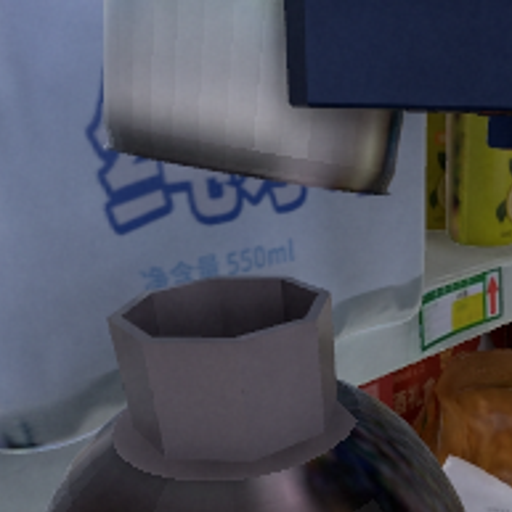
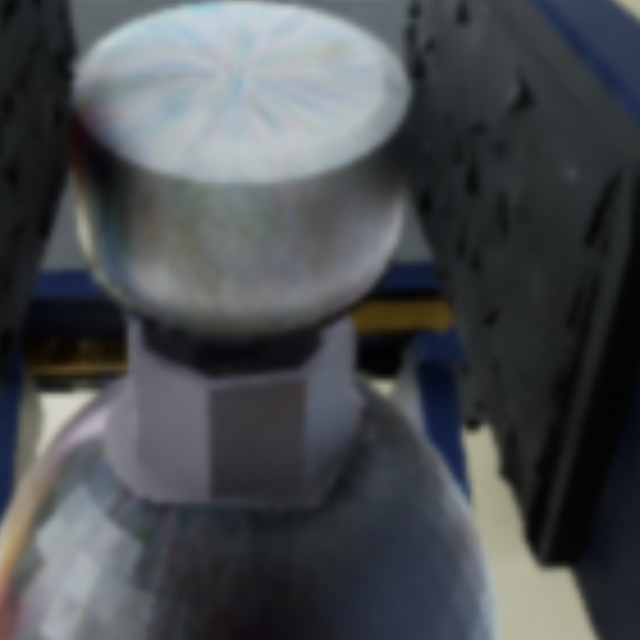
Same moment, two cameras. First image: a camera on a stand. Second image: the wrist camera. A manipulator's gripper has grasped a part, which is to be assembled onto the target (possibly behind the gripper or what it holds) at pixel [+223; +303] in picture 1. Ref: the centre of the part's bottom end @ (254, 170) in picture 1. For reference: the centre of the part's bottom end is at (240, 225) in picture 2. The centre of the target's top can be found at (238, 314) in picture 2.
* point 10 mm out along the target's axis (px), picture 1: (210, 219)
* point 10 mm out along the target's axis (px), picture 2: (238, 237)
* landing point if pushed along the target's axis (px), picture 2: (239, 345)
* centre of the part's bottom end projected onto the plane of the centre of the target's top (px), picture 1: (268, 294)
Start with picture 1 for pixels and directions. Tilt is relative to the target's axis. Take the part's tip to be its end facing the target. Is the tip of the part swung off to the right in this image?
No.
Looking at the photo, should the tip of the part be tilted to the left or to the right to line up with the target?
To the right.
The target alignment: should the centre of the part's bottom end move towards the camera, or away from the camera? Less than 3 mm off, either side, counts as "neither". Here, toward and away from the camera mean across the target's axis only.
neither
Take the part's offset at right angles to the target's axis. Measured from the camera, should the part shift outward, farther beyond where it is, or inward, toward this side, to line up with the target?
Inward
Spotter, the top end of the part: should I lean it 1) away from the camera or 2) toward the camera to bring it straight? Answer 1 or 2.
2
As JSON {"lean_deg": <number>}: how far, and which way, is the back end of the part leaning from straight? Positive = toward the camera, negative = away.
{"lean_deg": -4}
